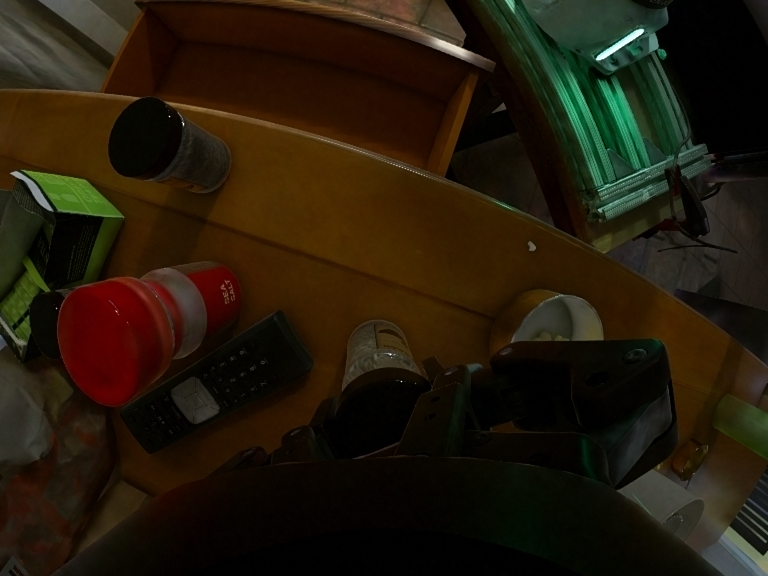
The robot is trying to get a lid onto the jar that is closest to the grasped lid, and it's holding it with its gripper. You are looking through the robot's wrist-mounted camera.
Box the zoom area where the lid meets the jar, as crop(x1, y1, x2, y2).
crop(270, 250, 510, 490)
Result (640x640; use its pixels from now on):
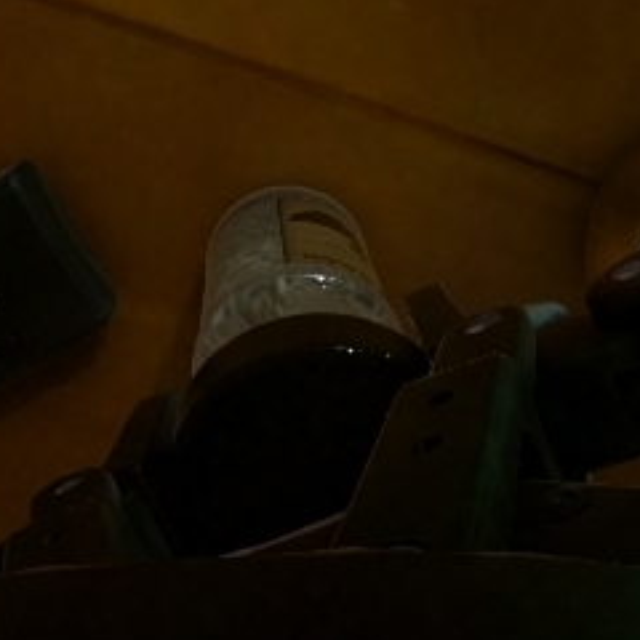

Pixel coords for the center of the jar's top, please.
[302, 378]

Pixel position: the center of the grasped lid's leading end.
[317, 441]

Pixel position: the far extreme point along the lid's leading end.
[334, 551]

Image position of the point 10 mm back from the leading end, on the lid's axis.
[321, 474]

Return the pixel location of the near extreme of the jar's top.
[287, 277]

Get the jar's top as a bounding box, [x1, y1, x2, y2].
[192, 276, 410, 469]

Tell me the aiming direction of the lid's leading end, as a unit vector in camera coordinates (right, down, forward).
[-0.05, -0.14, 0.99]

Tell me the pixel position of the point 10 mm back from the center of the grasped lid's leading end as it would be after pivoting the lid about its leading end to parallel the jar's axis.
[322, 475]

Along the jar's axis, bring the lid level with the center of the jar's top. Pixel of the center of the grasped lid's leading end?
[302, 344]

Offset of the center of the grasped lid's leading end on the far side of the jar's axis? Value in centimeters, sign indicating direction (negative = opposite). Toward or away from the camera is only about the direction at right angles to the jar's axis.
-0.75

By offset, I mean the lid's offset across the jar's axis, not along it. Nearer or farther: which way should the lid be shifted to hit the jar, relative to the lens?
Farther

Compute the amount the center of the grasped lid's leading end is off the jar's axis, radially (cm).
0.76 cm
